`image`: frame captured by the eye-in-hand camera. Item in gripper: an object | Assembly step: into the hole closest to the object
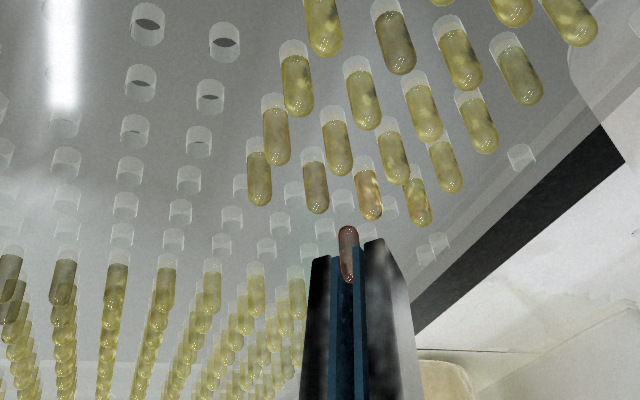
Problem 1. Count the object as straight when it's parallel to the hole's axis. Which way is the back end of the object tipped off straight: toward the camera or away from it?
The back end is tipped toward the camera.

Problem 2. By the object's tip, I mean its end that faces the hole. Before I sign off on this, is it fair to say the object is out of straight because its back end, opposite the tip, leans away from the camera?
No

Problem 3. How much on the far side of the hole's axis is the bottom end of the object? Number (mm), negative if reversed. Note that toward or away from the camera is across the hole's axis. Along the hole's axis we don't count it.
1.5

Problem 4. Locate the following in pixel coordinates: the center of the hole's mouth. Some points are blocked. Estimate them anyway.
(344, 209)

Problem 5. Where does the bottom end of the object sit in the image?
(347, 227)

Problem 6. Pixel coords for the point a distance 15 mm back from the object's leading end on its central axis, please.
(351, 268)

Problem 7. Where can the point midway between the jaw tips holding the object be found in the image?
(359, 271)

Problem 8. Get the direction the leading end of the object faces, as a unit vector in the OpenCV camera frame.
[-0.04, -0.71, 0.70]

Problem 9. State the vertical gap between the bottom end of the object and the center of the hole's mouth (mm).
5.8 mm

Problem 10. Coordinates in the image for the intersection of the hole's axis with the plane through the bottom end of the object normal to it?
(346, 224)

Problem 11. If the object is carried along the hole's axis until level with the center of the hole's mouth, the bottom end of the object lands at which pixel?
(344, 212)
